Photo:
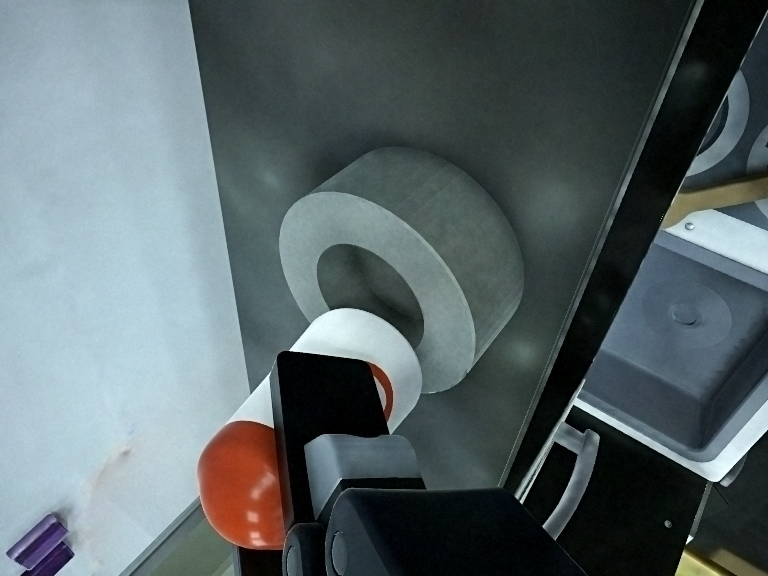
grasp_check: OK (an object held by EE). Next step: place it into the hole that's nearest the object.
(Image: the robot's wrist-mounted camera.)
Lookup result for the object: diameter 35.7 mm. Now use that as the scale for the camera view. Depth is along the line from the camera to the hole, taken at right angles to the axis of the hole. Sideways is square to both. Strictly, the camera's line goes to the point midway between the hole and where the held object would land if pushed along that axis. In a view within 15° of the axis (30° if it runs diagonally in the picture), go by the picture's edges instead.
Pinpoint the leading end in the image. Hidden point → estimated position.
(363, 363)
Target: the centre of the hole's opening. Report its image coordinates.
(368, 301)
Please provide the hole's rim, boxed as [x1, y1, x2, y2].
[317, 244, 424, 354]
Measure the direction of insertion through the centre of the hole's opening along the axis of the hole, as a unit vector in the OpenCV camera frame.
[0.58, -0.55, 0.60]
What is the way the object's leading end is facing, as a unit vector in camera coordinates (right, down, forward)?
[0.42, -0.43, 0.80]
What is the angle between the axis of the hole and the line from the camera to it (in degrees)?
55°
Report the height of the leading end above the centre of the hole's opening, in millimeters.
10 mm
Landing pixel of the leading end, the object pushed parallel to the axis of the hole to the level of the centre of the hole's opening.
(385, 341)
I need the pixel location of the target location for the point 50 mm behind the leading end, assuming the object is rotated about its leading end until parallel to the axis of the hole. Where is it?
(230, 502)
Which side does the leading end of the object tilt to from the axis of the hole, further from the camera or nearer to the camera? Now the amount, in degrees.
further, 16°
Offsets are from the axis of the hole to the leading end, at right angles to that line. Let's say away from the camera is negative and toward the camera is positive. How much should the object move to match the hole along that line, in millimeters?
+8 mm
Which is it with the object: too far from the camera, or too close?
Too far from the camera, 8 mm.
